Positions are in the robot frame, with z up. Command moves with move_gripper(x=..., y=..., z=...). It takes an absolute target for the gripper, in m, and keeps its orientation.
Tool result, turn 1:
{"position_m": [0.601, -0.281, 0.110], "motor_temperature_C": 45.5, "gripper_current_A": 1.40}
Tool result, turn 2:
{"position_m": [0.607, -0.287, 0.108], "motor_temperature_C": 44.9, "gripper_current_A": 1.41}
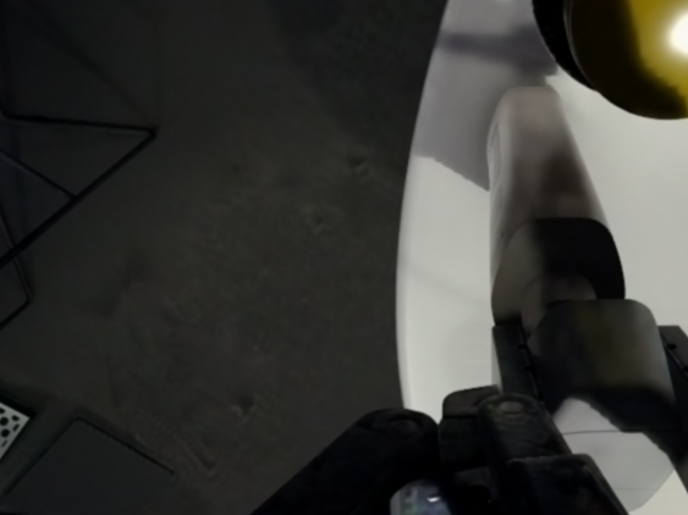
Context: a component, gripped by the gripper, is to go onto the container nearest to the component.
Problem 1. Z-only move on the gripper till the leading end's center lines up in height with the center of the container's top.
move_gripper(x=0.607, y=-0.287, z=0.102)

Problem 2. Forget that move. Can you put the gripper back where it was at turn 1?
move_gripper(x=0.601, y=-0.281, z=0.110)

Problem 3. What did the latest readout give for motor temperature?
44.9 C
